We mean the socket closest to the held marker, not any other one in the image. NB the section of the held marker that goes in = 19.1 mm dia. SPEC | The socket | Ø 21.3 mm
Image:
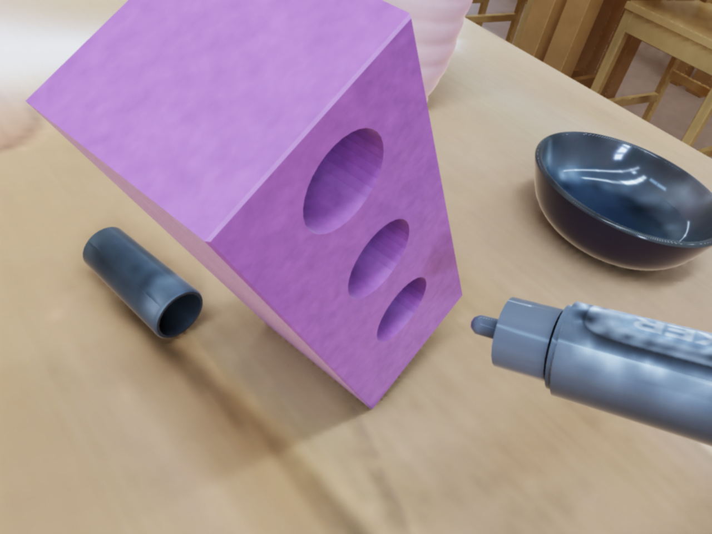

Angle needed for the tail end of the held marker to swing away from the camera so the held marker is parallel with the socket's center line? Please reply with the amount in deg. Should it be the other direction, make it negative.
6
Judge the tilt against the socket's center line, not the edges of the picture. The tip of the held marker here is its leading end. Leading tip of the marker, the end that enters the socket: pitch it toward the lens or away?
Toward the lens
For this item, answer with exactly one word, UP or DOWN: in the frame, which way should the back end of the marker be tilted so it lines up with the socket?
DOWN
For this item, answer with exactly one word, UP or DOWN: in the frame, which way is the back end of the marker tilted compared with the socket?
UP
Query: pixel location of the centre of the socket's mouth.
[379, 259]
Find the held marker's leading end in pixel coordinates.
[471, 322]
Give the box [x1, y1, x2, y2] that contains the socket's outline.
[348, 219, 409, 299]
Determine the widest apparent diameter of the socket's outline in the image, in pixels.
94 px
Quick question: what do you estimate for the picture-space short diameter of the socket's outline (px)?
36 px
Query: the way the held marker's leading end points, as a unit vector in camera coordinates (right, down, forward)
[-0.84, -0.21, 0.49]
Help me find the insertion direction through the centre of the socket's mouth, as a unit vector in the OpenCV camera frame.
[-0.75, -0.53, 0.41]
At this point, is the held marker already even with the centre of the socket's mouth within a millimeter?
No
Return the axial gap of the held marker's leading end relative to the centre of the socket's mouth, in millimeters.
25.4 mm
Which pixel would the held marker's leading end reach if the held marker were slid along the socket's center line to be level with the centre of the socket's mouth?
[379, 259]
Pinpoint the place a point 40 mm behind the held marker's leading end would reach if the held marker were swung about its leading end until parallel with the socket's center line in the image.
[649, 444]
